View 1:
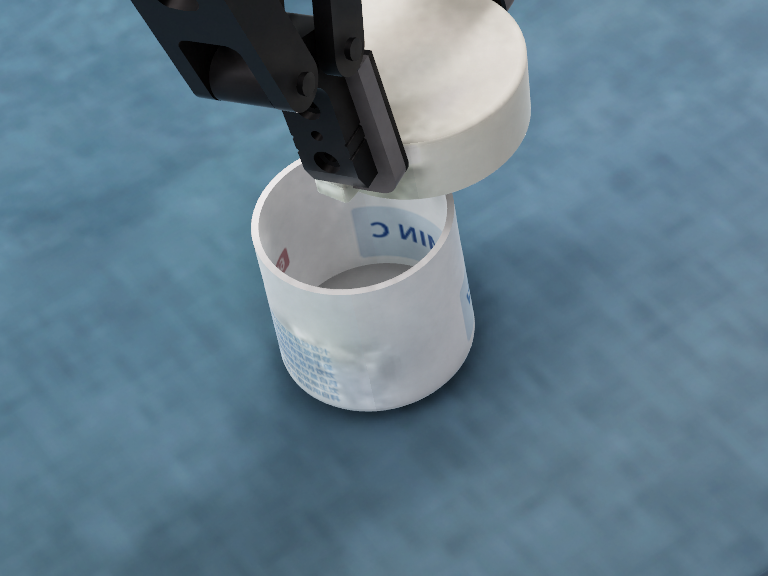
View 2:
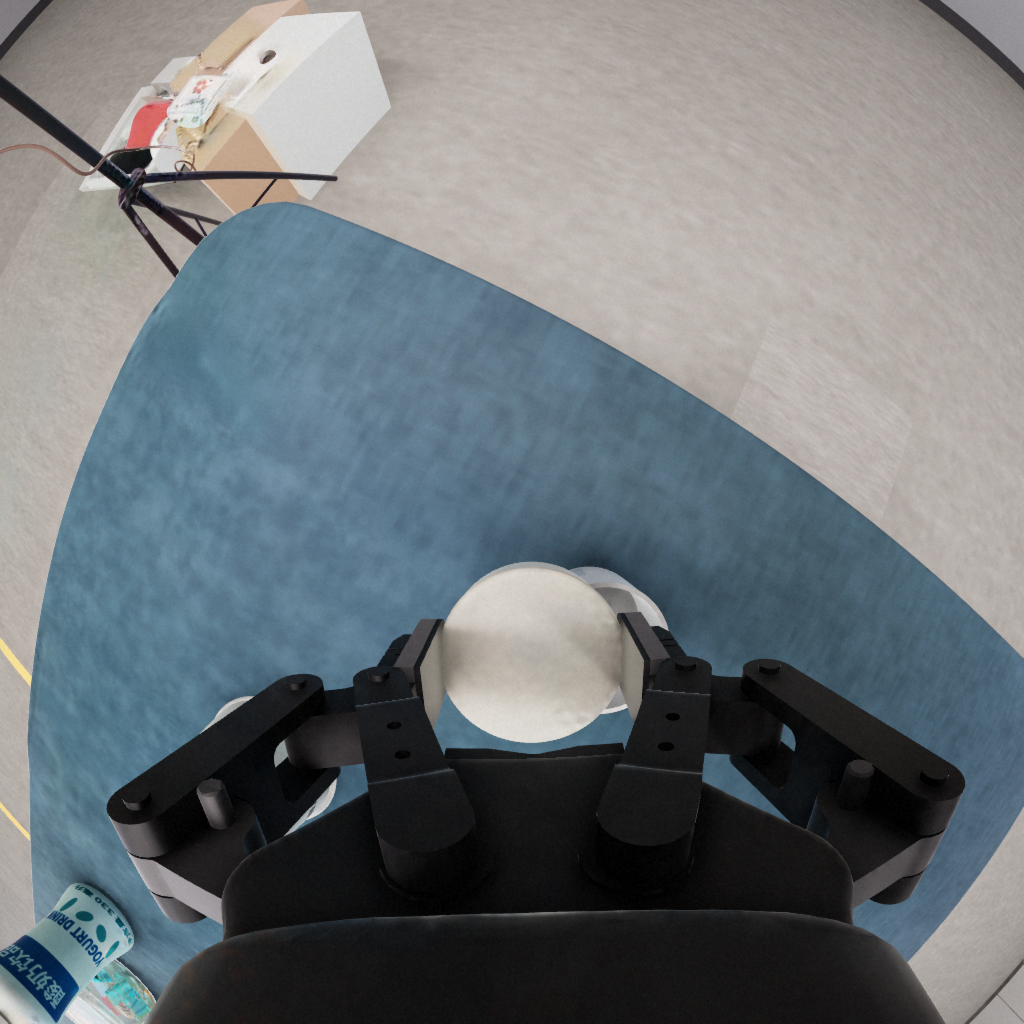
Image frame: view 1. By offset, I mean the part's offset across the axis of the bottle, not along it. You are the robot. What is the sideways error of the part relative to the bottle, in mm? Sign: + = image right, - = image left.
+20.0 mm
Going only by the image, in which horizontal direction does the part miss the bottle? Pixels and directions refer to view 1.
Rightward
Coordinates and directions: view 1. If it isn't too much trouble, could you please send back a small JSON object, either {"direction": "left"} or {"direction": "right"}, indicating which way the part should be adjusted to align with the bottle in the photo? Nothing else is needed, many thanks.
{"direction": "left"}
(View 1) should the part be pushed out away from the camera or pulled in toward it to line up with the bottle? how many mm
pulled in toward the camera, 17.0 mm
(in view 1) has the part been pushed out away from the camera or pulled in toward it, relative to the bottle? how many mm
pushed out away from the camera, 17.0 mm
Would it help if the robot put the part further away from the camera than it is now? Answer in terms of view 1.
No
